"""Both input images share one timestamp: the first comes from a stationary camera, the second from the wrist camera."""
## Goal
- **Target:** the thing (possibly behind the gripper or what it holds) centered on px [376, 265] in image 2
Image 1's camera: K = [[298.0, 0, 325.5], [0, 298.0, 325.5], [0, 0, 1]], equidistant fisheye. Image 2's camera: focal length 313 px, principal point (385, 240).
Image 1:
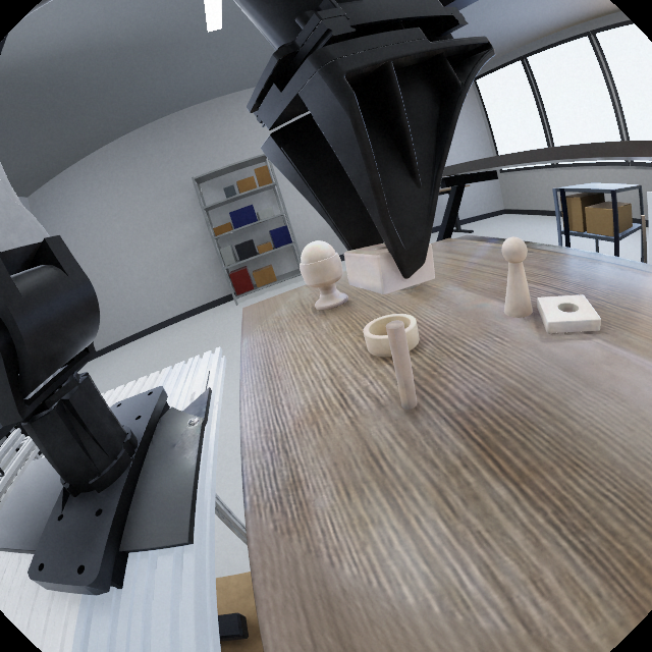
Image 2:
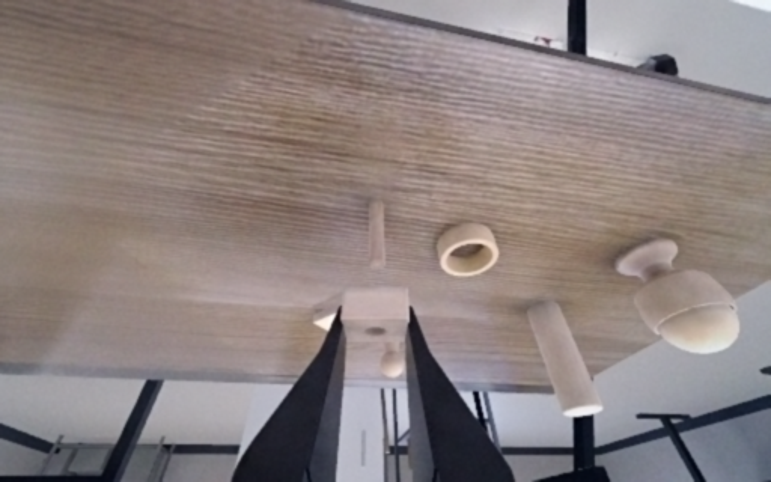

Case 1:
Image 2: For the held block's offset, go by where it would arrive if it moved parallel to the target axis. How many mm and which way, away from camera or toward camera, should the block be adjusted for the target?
2.4 mm toward the camera.
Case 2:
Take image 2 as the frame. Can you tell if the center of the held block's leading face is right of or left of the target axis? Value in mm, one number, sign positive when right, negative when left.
-0.7
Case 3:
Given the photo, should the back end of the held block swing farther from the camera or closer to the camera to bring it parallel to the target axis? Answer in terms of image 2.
closer
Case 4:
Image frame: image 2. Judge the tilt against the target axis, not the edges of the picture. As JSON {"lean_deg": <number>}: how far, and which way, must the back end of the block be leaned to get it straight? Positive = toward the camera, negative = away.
{"lean_deg": 6}
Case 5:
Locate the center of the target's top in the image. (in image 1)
(394, 323)
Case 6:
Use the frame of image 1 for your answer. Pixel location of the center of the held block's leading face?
(390, 281)
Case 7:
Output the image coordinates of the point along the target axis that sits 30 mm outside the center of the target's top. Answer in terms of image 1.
(380, 263)
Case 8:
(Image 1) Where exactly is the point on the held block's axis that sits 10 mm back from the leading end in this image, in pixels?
(387, 259)
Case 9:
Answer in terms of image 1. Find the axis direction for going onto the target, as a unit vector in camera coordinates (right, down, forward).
[0.28, 0.89, 0.37]
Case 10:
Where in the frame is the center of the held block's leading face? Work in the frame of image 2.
(375, 300)
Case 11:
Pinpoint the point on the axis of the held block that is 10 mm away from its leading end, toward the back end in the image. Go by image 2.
(375, 320)
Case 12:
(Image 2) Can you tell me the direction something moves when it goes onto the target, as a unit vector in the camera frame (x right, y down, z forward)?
[-0.03, -0.73, 0.68]
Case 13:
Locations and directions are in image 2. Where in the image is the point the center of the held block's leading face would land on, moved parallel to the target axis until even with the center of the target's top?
(375, 267)
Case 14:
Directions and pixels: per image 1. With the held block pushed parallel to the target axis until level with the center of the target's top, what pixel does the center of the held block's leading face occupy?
(399, 322)
